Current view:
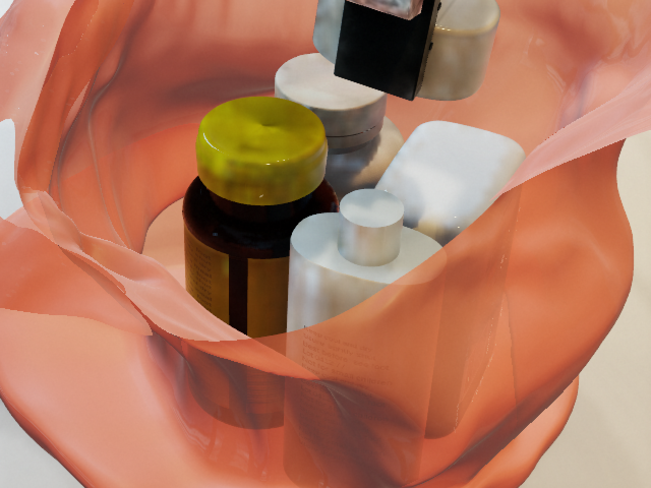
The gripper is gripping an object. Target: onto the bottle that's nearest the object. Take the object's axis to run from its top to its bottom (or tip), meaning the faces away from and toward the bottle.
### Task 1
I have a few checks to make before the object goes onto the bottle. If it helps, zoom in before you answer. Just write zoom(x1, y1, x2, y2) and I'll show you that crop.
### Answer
zoom(280, 0, 610, 330)
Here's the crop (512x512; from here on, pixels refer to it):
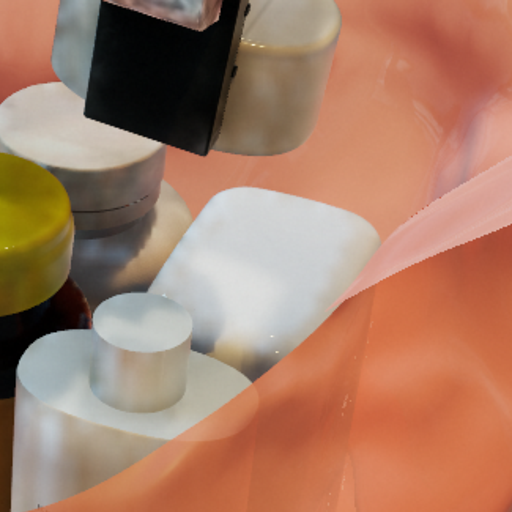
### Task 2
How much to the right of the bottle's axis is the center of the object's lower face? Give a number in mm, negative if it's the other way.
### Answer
3.5
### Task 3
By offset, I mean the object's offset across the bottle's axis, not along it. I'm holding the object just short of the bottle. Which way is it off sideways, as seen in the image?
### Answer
Right.
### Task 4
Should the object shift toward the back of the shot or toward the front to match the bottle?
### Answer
Toward the front
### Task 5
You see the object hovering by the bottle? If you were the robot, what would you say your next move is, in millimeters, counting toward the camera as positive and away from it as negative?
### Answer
+0.8 mm
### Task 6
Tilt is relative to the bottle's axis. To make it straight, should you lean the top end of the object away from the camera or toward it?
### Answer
away
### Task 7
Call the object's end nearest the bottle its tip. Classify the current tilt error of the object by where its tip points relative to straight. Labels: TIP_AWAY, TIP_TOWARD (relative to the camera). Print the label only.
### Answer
TIP_AWAY
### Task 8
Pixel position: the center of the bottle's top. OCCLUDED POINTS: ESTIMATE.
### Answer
(142, 321)
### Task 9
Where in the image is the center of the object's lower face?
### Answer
(183, 88)
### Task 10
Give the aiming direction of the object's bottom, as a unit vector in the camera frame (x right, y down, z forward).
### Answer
[-0.13, 0.72, 0.69]
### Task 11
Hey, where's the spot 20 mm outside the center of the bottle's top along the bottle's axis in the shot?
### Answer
(150, 229)
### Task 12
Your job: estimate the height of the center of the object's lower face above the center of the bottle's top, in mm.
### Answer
47.8 mm
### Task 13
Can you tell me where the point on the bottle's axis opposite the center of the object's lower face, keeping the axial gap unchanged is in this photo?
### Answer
(161, 89)
